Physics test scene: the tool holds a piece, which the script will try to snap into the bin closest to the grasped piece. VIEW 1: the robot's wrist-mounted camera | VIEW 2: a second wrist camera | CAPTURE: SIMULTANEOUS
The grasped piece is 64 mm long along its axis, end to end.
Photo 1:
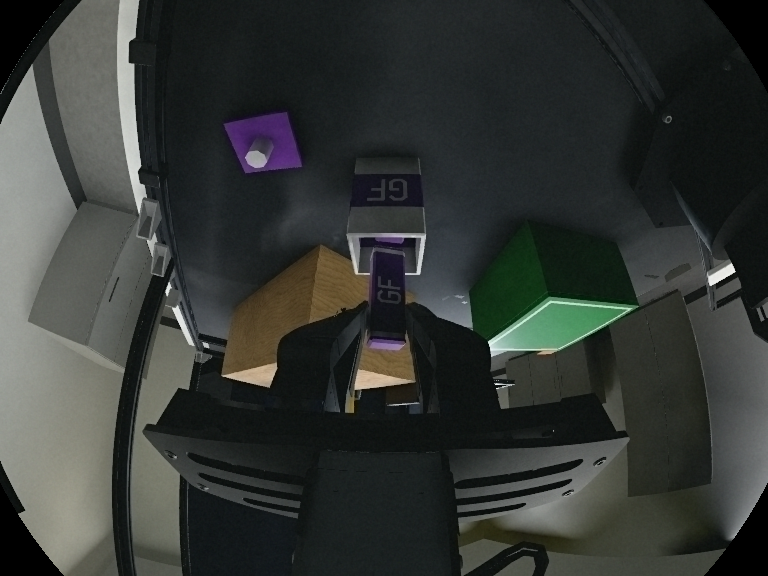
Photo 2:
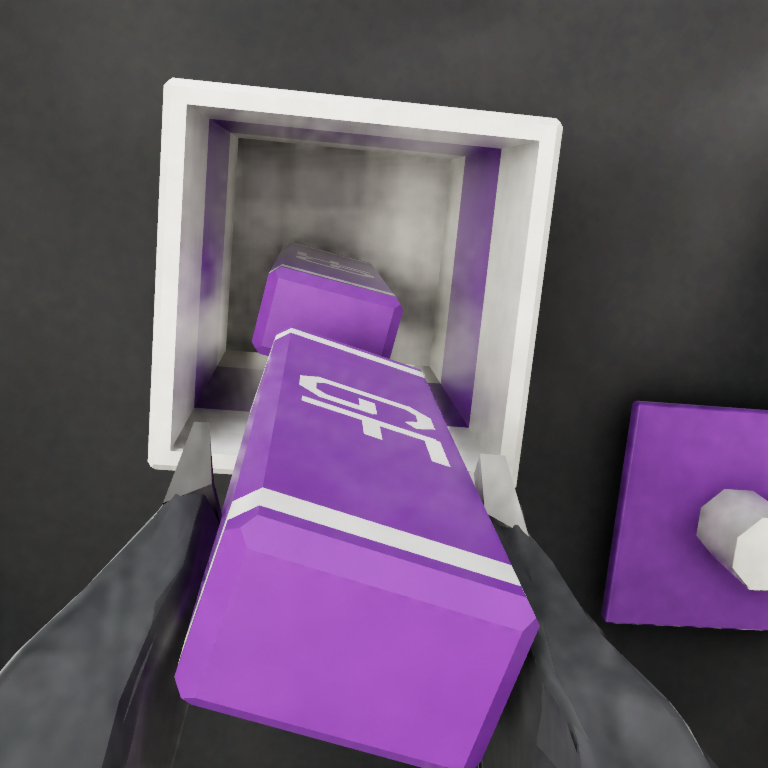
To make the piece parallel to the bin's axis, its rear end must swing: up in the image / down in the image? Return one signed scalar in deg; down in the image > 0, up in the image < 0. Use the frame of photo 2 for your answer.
-2
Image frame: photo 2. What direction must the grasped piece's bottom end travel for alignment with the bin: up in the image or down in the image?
up
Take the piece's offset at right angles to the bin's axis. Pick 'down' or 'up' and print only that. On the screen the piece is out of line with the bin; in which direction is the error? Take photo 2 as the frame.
down
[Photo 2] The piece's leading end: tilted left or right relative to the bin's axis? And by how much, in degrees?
0 degrees
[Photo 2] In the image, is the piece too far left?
Yes
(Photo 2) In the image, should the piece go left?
No
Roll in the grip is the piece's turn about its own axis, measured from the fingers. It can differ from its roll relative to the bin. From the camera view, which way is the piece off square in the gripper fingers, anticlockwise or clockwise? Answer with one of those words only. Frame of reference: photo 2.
clockwise
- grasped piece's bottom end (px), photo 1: (387, 251)
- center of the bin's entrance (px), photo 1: (386, 256)
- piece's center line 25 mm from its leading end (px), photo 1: (386, 284)
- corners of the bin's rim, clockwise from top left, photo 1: (351, 237), (421, 237), (416, 273), (358, 273)
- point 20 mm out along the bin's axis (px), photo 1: (386, 282)
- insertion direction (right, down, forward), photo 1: [0.02, -0.88, 0.47]
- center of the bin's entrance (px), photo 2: (351, 299)
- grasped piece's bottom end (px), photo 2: (339, 392)
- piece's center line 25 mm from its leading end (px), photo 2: (344, 454)
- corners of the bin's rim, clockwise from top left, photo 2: (185, 103), (540, 140), (498, 473), (169, 451)
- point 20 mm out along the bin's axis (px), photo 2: (358, 321)
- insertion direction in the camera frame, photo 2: [-0.07, -0.21, 0.97]
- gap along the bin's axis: 3.7 mm
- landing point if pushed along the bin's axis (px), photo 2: (338, 386)
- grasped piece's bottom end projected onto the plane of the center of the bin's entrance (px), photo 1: (387, 246)
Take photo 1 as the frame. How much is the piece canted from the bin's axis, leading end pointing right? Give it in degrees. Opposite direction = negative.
0
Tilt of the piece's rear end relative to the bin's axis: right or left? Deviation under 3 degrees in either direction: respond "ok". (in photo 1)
ok
